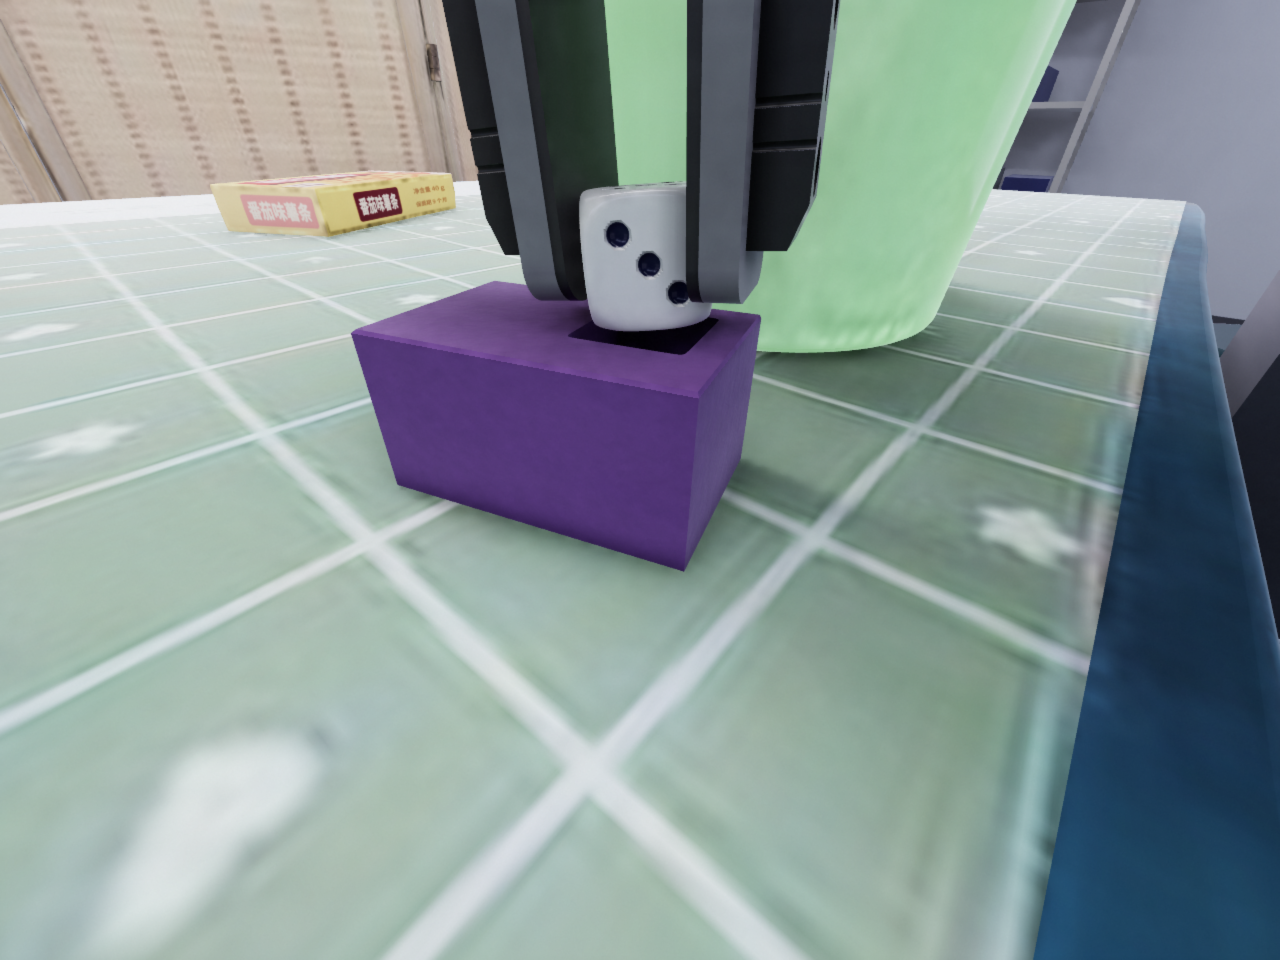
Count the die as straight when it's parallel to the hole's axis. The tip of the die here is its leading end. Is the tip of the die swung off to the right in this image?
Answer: Yes.
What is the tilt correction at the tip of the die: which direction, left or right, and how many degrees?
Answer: Left, 5°
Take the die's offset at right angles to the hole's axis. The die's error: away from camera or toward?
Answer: Away from the camera.
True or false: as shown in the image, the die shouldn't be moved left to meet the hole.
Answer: False
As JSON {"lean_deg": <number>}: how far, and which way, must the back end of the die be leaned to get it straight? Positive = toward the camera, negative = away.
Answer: {"lean_deg": 2}
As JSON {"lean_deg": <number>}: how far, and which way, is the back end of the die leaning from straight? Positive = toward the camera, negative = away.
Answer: {"lean_deg": -2}
